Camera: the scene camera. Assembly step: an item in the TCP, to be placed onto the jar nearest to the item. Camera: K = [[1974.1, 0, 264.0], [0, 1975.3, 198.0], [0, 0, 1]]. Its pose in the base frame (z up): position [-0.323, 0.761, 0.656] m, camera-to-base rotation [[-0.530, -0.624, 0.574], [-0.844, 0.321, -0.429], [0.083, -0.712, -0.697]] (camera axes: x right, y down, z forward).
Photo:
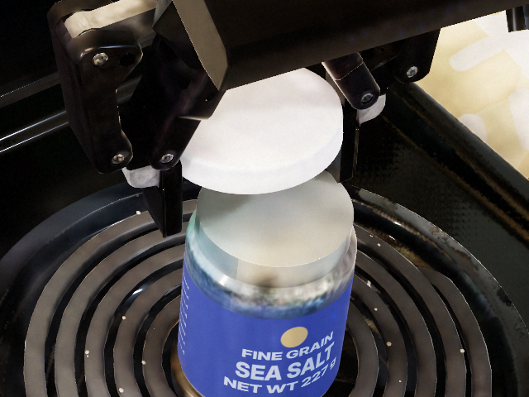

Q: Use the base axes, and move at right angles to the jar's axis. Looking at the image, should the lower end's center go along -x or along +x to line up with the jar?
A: -x
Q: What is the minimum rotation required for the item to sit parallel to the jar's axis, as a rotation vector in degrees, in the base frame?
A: [3, -7, 0]
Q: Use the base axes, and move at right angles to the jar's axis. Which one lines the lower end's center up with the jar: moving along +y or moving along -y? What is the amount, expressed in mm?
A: -y, 3.7 mm
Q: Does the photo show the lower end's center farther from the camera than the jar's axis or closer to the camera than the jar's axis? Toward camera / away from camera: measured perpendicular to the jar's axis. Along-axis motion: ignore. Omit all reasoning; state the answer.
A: farther
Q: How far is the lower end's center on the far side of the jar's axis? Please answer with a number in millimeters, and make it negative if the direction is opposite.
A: 8.9
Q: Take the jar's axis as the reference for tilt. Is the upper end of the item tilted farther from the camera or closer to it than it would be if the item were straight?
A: farther
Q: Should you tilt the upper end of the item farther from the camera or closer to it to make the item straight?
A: closer
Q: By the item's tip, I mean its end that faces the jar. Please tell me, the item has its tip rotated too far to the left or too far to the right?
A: Too far to the right.
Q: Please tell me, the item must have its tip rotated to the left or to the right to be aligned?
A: To the left.
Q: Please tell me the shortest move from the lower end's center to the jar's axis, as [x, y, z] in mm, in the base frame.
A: [-13.9, -3.7, 0.0]
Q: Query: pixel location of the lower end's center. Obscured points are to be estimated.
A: (252, 136)
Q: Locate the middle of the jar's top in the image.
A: (275, 208)
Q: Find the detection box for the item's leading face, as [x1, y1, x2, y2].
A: [161, 81, 343, 195]
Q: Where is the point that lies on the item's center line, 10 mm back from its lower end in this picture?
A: (251, 114)
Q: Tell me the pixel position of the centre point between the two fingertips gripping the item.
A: (249, 201)
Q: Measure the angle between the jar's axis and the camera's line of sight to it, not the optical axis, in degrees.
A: 45.6°
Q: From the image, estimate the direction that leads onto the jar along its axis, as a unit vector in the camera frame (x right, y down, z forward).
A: [-0.08, 0.71, 0.70]
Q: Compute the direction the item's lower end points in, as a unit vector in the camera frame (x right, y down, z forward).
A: [0.03, 0.76, 0.64]
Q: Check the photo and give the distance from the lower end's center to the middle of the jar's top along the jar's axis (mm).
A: 25.8 mm
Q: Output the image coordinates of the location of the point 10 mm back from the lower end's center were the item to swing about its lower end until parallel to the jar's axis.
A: (254, 116)
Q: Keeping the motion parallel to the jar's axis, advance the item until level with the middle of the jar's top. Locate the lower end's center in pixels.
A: (246, 187)
